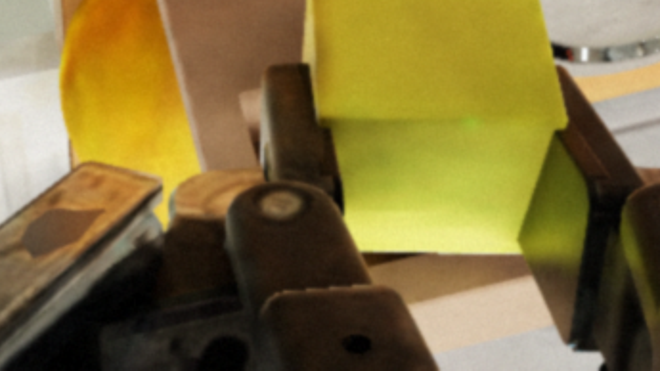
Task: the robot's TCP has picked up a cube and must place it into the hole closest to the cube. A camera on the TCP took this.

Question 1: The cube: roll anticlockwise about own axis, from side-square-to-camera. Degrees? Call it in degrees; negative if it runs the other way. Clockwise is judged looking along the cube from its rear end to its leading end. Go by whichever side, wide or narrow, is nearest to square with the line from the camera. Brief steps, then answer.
Across its leading end, its midline runs from (302, 166) to (508, 170)
Square to the camera, that would run from (304, 147) to (509, 189)
So it's rolled about 13° anticlockwise
So: +13
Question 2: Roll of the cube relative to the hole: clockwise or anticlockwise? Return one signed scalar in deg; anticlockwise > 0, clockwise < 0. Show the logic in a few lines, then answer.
Across its leading end, its midline runs from (302, 166) to (508, 170)
Matched to the hole, that would run from (306, 187) to (502, 150)
So it's rolled about 14° clockwise
So: -14
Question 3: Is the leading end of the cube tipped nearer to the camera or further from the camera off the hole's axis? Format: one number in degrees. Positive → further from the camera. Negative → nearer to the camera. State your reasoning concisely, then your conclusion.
If it were straight, the cube would be seen about 28° from end-on
It's seen about 37° from end-on
Its rear end leans 37 - 28 = 9° further from the camera, so its leading end points nearer to the camera
So: -9
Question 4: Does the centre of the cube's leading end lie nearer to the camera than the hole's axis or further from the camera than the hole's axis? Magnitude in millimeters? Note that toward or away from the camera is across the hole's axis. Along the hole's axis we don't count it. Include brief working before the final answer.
Leading end at (405, 168), hole at (372, 158)
Gap along the axis ≈ 7.8 mm
Pushed straight in, it lands at (401, 193)
Its miss has a component of 30.6 px nearer to the camera
Scale that way ≈ 5.86 px/mm
Offset = 30.6 / 5.86 = 5.2 mm
So: Nearer, 5.2 mm
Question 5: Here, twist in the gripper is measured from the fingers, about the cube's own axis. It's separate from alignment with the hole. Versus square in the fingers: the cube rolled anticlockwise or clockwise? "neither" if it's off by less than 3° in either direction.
neither
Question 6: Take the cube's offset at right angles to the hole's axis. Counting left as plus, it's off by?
-4.9 mm
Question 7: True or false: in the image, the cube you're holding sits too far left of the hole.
False
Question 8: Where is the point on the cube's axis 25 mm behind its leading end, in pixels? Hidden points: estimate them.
(426, 53)
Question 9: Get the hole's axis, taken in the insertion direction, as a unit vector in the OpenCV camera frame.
[0.09, 0.57, 0.82]
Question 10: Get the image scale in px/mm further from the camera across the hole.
5.8
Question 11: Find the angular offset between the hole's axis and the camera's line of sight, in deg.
29°
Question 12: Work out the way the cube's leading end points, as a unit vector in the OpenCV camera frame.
[0.03, 0.68, 0.73]
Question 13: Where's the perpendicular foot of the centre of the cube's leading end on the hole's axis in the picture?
(374, 133)
